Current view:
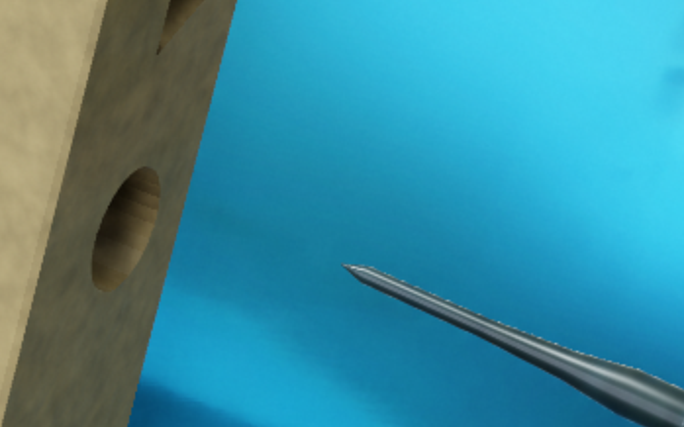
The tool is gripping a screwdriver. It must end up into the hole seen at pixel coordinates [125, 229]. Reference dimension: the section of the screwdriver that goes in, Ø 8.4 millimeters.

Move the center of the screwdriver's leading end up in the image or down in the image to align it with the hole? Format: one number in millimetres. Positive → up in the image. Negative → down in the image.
-3.5

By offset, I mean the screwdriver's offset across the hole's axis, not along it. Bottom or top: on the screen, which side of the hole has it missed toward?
top

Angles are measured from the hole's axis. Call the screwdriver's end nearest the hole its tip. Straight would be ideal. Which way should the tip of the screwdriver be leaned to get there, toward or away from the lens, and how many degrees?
Away from the lens, 10.1°

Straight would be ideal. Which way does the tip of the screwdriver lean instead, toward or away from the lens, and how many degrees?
Toward the lens, 10.1°

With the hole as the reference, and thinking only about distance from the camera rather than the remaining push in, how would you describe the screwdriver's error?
Closer to the camera than the target

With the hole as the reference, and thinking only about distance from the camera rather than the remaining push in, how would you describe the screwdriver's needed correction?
Further from the camera

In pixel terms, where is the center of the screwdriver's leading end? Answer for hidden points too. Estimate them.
(341, 263)

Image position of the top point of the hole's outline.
(150, 166)

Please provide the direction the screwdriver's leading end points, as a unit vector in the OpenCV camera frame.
[-0.90, -0.41, 0.16]

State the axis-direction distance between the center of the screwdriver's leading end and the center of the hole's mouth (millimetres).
19.8 mm

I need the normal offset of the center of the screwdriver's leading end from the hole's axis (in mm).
9.4 mm
